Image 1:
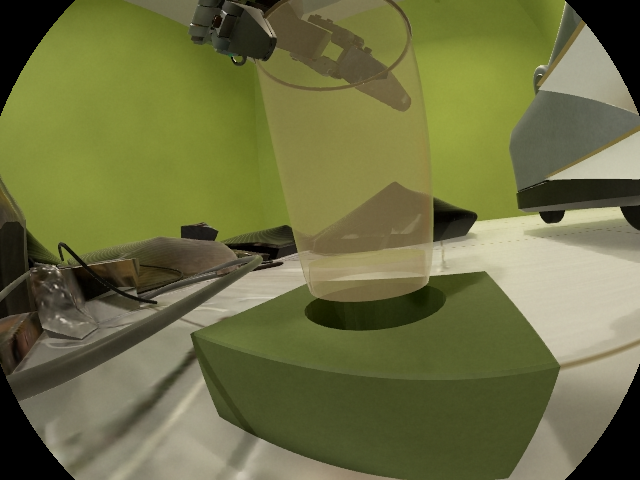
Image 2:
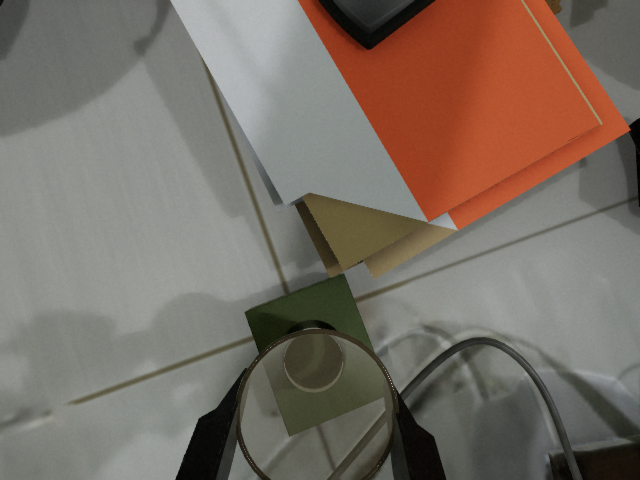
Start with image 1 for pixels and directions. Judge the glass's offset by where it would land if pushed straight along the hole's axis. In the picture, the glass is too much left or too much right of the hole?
Too much left
